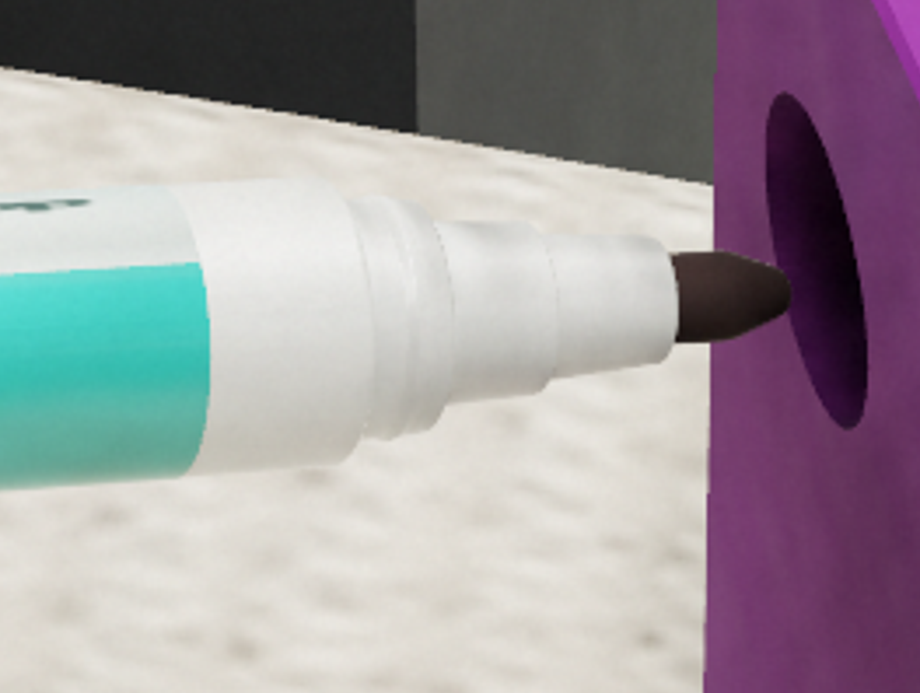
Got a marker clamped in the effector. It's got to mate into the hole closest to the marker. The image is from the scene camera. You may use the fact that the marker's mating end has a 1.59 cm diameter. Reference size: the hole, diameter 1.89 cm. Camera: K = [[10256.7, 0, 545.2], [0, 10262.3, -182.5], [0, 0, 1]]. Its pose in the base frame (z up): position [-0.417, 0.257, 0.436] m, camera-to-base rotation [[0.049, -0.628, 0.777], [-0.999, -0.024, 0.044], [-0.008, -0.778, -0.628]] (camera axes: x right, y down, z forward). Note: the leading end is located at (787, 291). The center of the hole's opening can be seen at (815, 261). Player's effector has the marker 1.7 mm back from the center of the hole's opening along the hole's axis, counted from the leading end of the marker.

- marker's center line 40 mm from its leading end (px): (95, 336)
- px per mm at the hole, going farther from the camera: 4.2
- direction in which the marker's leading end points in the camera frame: [0.94, -0.04, 0.34]
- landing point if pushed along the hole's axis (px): (815, 285)
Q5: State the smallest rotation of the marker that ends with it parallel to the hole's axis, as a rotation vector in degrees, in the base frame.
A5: [-10, -4, -1]
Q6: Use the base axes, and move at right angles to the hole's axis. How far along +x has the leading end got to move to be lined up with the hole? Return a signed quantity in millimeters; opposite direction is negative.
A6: 0
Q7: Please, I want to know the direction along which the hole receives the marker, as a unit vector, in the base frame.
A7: [0.33, -0.94, 0.00]
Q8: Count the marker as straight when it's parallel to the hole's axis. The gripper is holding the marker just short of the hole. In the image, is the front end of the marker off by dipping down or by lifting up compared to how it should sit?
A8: down
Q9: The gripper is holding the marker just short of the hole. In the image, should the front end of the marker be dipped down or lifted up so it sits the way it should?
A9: up
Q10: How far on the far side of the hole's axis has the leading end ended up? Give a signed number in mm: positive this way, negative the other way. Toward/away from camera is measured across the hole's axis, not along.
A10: 1
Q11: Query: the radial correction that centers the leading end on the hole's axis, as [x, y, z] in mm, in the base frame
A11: [0.1, 0.0, 1.7]
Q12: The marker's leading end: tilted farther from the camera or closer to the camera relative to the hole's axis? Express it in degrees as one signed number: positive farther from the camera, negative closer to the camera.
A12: 8.4
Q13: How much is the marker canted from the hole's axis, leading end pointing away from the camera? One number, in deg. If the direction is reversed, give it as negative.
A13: 8.4
